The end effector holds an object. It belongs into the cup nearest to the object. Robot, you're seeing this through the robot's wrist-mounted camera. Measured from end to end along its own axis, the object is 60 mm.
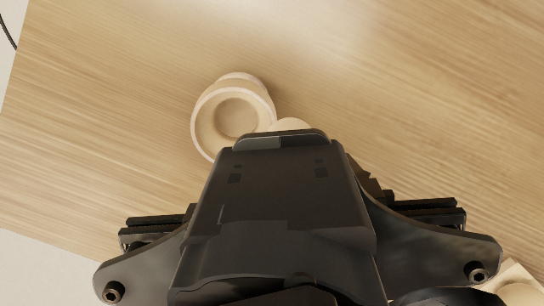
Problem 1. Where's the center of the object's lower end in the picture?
[290, 141]

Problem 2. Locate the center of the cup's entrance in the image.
[233, 129]

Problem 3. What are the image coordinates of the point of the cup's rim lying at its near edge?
[232, 91]

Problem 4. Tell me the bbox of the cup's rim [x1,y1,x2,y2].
[194, 91, 271, 164]

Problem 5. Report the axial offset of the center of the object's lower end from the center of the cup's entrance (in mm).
26.0

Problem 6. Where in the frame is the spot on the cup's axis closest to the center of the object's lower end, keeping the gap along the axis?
[230, 145]

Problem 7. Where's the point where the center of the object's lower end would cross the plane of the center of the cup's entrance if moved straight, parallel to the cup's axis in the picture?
[287, 125]

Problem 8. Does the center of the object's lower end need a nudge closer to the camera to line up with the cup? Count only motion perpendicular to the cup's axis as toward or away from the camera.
no

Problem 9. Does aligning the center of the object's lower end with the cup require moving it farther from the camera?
yes

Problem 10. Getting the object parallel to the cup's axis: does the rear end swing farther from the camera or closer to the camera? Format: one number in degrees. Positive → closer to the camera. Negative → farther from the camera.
1

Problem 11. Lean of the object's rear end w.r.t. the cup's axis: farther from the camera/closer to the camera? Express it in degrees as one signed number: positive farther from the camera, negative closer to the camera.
1

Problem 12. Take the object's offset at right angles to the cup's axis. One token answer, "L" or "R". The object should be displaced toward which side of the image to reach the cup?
L

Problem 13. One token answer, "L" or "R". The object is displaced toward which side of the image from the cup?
R

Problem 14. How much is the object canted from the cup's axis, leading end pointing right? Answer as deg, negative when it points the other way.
4

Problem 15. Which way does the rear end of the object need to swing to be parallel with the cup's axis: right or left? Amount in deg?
4° right

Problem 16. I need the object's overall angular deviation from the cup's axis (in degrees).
4
